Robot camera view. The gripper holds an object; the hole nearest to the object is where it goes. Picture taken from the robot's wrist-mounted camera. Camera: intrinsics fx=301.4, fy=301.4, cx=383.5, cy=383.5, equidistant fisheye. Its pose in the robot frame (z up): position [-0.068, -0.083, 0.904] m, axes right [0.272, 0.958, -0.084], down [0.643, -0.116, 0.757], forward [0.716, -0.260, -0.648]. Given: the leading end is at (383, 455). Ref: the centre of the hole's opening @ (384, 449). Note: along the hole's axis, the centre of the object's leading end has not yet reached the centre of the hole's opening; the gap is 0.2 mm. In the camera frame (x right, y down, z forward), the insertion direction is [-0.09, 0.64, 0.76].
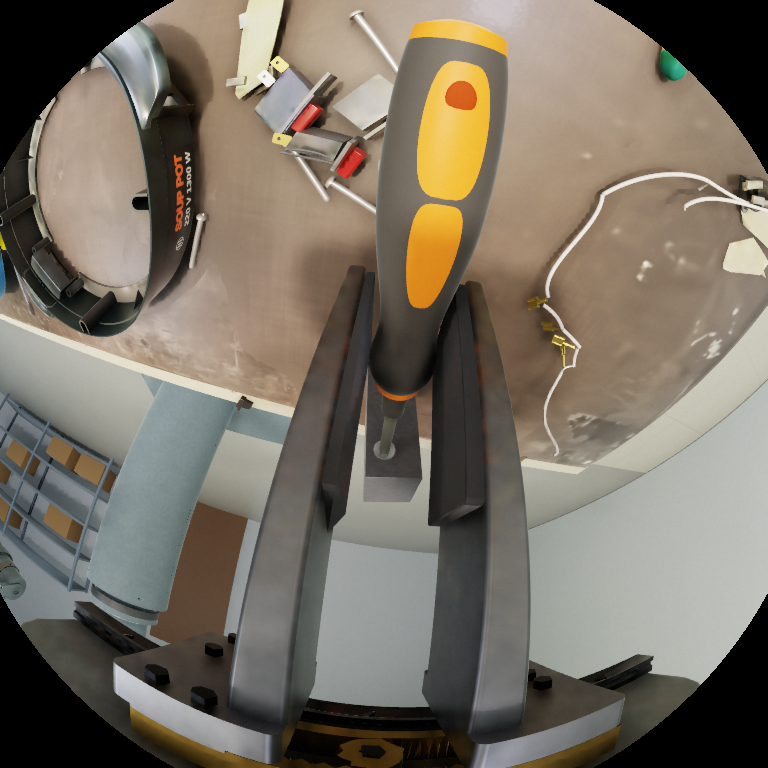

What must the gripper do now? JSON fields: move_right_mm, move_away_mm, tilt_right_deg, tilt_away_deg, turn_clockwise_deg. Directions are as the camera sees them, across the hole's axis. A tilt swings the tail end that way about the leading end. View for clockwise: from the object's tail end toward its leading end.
{"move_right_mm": 0.1, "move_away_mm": 3.5, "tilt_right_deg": 0, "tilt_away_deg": 5, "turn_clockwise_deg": 0}
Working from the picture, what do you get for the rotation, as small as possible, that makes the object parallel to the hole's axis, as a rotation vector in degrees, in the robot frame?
[-2, -5, 0]
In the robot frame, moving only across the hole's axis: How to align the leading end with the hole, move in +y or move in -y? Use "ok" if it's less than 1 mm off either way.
ok
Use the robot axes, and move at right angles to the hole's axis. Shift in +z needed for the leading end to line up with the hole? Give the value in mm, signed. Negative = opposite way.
-4
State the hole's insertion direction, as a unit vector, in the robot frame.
[0.93, -0.36, 0.00]
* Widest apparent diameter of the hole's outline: 20 px
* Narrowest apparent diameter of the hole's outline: 18 px
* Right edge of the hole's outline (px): (394, 451)
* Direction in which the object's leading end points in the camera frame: [-0.08, 0.57, 0.82]
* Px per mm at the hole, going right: 2.0
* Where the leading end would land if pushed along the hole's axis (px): (383, 455)
